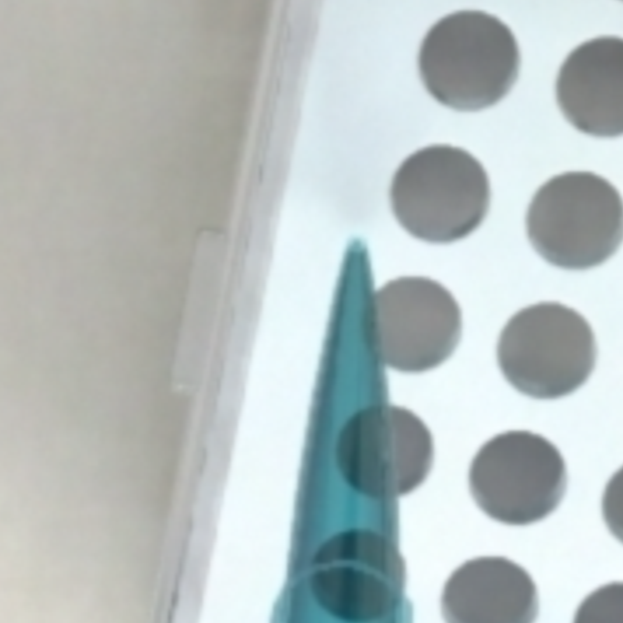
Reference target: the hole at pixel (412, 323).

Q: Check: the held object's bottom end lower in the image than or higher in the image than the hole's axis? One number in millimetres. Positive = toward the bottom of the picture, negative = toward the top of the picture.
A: -7

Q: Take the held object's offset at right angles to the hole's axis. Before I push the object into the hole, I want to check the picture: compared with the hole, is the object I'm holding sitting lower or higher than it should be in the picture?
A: higher

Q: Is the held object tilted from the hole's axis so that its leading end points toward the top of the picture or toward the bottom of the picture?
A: up

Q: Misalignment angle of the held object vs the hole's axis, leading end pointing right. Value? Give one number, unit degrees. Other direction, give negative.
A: 1
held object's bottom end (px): (356, 243)
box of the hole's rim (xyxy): [364, 276, 461, 370]
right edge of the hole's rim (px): (462, 324)
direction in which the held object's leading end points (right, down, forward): [0.09, -0.44, 0.90]

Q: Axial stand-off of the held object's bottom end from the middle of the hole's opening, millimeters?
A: Unclear from nearly end-on: probably 0 to 22 mm. A look from the side would settle it.
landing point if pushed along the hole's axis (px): (356, 236)
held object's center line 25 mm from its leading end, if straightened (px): (357, 326)
